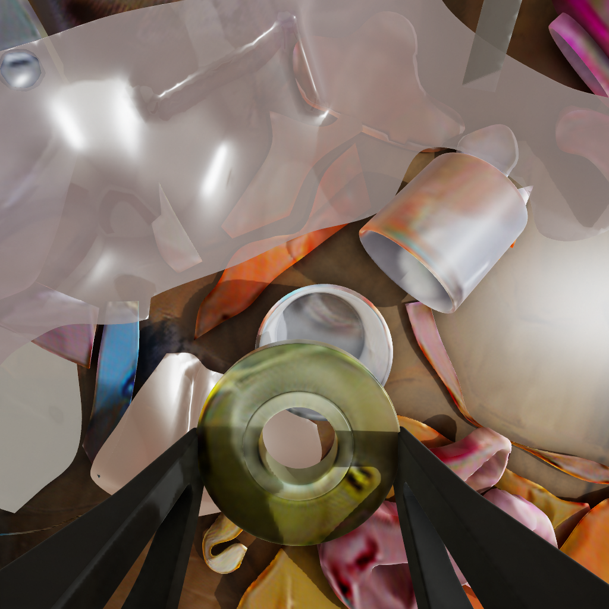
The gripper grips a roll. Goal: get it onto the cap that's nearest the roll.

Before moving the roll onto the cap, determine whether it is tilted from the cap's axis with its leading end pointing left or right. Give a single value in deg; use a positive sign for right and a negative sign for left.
0
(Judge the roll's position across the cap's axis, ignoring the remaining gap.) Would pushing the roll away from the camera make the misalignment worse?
Yes
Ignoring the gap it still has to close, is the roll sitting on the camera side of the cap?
No
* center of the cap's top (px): (323, 353)
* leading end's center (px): (298, 432)
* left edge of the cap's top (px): (253, 356)
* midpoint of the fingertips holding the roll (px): (298, 442)
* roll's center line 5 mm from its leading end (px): (298, 439)
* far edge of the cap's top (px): (327, 422)
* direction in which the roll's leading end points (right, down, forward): [0.00, -0.04, 1.00]
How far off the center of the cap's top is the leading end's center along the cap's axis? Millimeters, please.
Can't tell exactly when looking along the axis: roughly 0 to 12 mm. A side view would help.
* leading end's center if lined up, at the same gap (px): (324, 355)
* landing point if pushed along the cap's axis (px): (299, 427)
